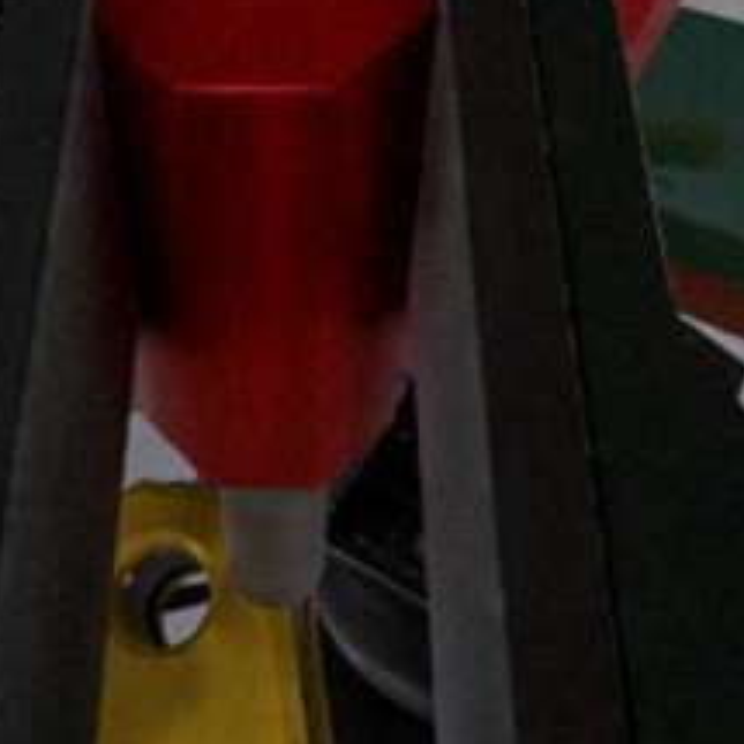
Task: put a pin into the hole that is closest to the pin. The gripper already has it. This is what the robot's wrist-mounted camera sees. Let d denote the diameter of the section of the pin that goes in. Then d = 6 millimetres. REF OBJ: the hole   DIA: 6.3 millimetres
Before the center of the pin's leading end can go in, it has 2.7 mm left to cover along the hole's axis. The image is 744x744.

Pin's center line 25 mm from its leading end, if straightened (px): (196, 494)
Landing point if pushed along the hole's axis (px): (282, 582)
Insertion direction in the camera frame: [0.13, 0.45, 0.88]
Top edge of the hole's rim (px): (161, 540)
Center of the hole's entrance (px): (159, 593)
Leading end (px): (275, 575)
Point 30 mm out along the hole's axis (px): (18, 500)
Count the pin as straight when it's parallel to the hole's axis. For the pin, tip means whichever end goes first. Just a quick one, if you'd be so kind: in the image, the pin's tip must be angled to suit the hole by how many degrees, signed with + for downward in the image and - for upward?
-12°
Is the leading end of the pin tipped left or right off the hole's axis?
Left
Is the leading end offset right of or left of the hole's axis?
Right
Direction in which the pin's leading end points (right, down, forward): [-0.01, 0.64, 0.77]
